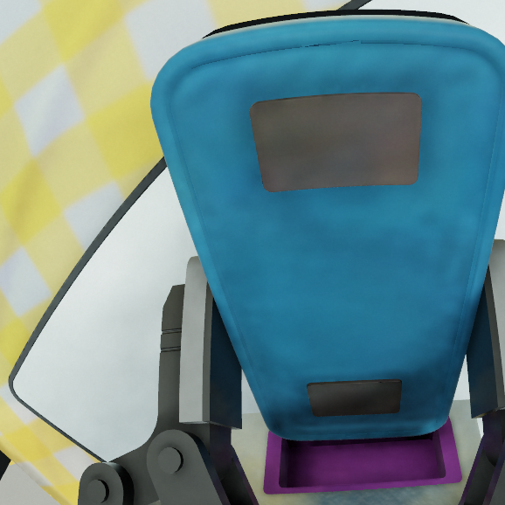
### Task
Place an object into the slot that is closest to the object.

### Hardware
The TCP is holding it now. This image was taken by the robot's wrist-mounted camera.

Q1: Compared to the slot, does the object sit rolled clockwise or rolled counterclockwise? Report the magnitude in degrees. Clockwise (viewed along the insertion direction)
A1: clockwise, 1°
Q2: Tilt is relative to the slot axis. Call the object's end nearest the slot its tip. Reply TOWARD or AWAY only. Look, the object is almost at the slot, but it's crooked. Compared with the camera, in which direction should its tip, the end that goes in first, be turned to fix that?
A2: TOWARD
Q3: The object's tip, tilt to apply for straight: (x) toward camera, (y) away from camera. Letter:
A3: x
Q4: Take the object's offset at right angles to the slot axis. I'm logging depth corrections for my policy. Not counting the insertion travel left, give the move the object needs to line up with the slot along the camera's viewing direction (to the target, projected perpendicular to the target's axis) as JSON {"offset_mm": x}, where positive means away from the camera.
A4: {"offset_mm": -9.0}
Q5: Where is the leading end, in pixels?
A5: [357, 410]
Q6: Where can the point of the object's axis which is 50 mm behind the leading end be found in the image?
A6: [349, 300]
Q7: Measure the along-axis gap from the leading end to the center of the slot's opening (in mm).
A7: 12.4 mm
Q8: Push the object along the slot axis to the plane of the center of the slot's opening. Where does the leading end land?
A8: [358, 430]
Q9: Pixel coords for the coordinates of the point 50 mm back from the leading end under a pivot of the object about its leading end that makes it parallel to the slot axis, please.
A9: [346, 290]
